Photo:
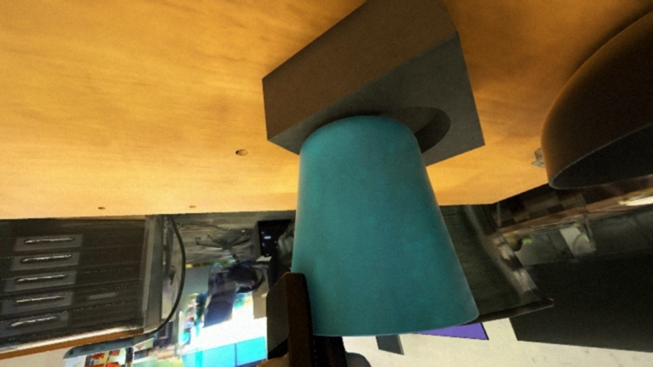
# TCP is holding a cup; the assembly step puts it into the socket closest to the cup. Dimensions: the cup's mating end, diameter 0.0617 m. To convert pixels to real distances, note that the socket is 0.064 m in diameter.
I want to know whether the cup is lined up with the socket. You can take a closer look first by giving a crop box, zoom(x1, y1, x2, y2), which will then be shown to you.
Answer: zoom(160, 0, 500, 340)
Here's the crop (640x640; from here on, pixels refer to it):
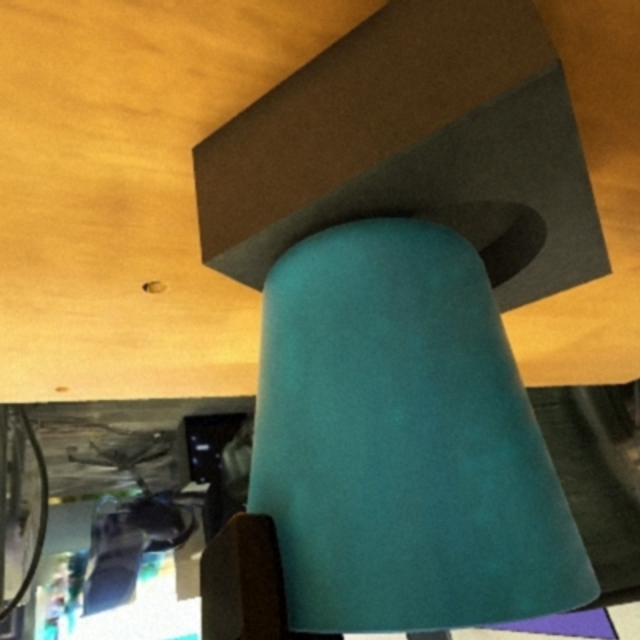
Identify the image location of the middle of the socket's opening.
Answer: x=437, y=268
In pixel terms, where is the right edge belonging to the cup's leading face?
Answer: x=467, y=248
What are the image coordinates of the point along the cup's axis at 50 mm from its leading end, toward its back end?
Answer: x=391, y=447
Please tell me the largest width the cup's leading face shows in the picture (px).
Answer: 196 px
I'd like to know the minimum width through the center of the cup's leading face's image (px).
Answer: 90 px
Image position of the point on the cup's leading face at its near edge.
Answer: x=347, y=217
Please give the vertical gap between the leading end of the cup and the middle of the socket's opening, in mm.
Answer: 2.8 mm
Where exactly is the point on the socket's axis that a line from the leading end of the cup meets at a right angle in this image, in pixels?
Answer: x=439, y=276
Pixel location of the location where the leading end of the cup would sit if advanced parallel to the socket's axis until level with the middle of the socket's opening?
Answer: x=366, y=259
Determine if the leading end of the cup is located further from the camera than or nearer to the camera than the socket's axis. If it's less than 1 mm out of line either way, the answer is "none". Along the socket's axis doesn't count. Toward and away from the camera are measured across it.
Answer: Nearer
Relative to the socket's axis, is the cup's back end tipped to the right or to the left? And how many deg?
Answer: Left, 5°
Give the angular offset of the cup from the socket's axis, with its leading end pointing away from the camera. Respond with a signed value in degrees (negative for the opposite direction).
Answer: -1
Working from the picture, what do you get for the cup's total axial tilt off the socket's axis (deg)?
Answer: 5°
